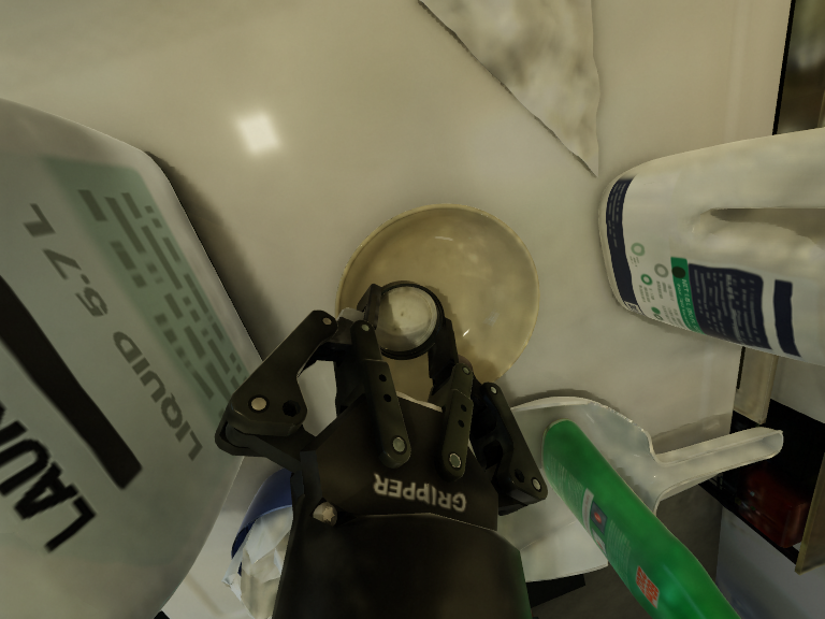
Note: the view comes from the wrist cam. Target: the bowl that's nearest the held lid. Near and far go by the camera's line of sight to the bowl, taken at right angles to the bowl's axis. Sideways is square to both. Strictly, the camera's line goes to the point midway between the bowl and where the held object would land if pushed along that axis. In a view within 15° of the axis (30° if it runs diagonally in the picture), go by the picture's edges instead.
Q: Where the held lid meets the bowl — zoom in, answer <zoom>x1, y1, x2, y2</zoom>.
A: <zoom>210, 20, 660, 470</zoom>
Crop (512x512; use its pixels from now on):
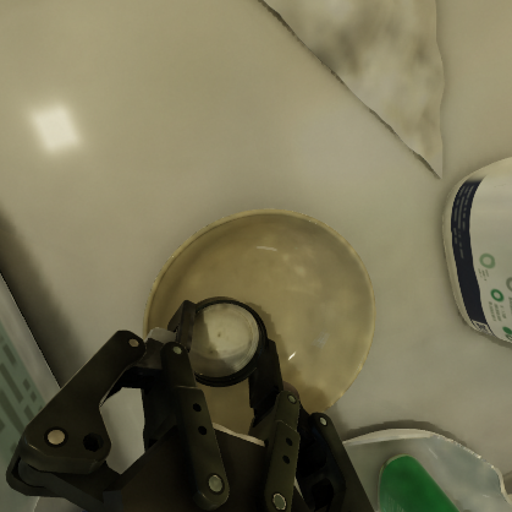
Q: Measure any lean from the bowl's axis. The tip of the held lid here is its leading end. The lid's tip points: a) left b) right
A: a
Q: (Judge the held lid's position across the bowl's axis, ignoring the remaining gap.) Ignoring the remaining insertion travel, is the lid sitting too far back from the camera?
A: No.
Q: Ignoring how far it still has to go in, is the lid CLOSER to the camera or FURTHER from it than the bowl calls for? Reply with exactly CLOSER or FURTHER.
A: CLOSER
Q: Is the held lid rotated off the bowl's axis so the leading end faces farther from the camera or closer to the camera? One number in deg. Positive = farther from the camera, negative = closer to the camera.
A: 0.8
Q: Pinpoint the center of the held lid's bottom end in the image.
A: x=218, y=338
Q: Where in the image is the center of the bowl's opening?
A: x=265, y=335
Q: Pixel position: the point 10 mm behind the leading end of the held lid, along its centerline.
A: x=222, y=343
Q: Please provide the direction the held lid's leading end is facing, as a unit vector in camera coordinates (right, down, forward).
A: [-0.24, -0.26, 0.94]
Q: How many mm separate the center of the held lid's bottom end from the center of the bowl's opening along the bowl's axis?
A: 5 mm
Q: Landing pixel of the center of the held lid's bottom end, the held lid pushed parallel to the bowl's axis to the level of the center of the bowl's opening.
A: x=217, y=335
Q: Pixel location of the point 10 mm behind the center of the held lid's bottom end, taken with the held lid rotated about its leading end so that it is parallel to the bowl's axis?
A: x=221, y=344
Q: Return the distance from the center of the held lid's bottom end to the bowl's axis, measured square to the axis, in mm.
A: 29 mm
